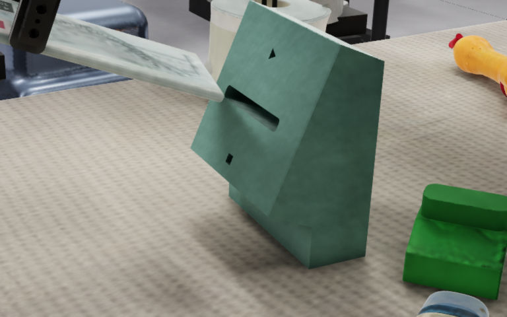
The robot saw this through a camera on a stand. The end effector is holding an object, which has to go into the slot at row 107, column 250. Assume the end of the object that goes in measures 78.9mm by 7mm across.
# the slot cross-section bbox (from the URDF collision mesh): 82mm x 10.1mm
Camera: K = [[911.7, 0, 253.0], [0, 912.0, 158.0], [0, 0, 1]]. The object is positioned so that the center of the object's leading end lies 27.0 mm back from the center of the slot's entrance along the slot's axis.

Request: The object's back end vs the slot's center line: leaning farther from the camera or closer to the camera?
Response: Farther

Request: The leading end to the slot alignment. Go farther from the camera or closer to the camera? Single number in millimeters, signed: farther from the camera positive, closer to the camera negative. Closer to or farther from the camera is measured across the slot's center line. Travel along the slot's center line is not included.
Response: -23.3

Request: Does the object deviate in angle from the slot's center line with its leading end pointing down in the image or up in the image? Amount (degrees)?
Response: 2° up

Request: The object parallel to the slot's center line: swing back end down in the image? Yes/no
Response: No

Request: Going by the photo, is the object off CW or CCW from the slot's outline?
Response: It's off 8° CW.
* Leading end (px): (209, 77)
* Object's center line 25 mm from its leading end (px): (178, 68)
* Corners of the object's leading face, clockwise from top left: (196, 53), (226, 95), (222, 103), (193, 61)
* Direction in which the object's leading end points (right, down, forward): [0.87, 0.21, 0.45]
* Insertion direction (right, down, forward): [0.81, 0.22, 0.55]
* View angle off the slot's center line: 58°
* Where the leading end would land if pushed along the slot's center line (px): (239, 87)
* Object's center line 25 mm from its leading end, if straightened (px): (180, 67)
